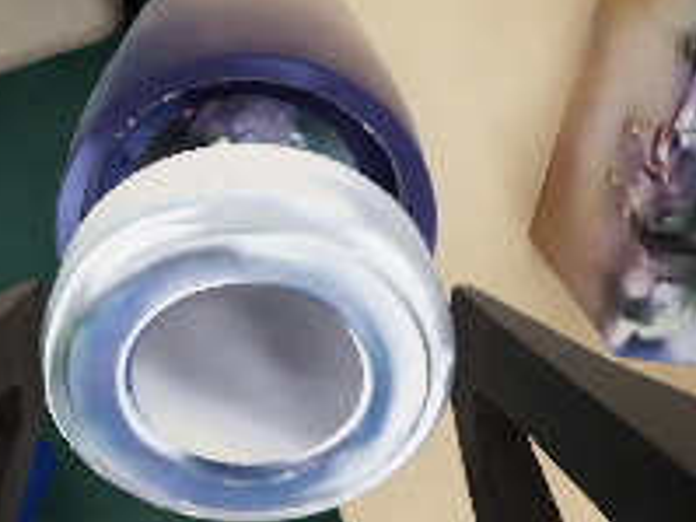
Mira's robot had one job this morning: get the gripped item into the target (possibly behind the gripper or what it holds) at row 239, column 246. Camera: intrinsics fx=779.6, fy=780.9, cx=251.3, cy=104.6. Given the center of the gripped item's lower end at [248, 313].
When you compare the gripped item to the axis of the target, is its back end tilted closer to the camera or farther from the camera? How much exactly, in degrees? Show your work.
If it were straight, the gripped item would be seen about 33° from end-on
It's seen about 39° from end-on
Its back end leans 39 - 33 = 6° farther from the camera, so its leading end points closer to the camera
So: 6 degrees farther
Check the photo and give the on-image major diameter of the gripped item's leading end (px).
380
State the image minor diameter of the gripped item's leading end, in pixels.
307
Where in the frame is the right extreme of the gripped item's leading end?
[437, 314]
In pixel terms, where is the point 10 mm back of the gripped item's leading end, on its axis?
[247, 357]
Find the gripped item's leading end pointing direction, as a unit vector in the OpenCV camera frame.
[0.00, -0.40, 0.92]
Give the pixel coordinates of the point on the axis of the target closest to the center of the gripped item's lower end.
[246, 310]
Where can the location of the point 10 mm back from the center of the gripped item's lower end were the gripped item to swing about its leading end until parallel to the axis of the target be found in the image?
[248, 351]
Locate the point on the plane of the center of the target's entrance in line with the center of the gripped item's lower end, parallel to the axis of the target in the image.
[248, 242]
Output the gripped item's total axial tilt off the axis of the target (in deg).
6
